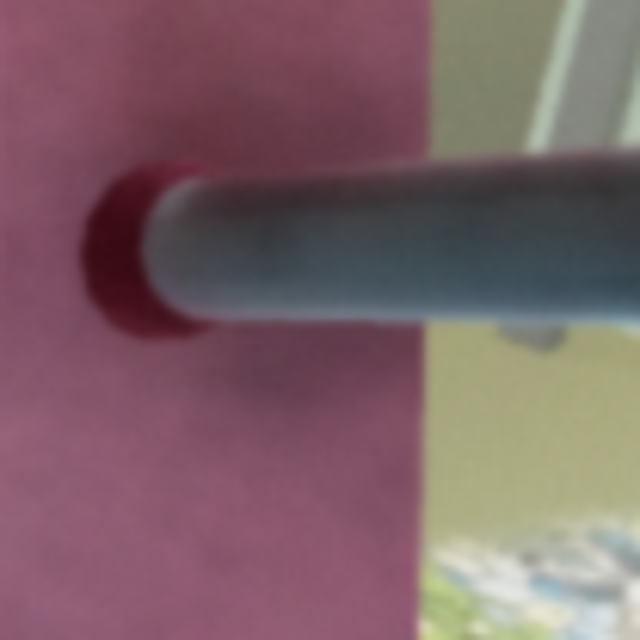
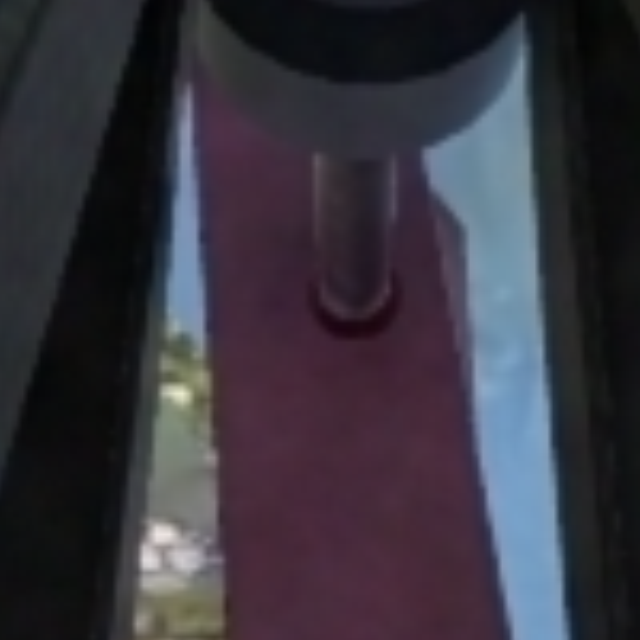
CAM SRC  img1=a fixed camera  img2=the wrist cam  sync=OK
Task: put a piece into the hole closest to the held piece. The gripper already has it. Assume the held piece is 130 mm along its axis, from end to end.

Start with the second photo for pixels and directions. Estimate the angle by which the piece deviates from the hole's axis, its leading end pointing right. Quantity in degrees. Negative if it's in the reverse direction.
-1
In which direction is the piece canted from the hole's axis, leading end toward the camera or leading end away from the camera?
Away
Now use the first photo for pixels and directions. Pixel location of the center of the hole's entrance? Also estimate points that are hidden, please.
(169, 250)
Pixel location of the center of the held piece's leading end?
(191, 247)
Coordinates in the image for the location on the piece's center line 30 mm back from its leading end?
(521, 237)
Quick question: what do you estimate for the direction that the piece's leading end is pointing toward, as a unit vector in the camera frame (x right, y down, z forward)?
[-0.43, 0.11, 0.89]
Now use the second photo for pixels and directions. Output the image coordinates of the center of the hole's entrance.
(355, 295)
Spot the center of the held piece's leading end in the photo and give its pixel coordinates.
(353, 289)
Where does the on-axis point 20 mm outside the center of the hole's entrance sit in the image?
(356, 181)
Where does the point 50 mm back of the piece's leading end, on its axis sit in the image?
(372, 32)
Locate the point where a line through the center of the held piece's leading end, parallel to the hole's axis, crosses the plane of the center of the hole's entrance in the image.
(353, 300)
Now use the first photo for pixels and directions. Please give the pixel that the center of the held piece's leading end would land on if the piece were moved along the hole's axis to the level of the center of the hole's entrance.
(173, 241)
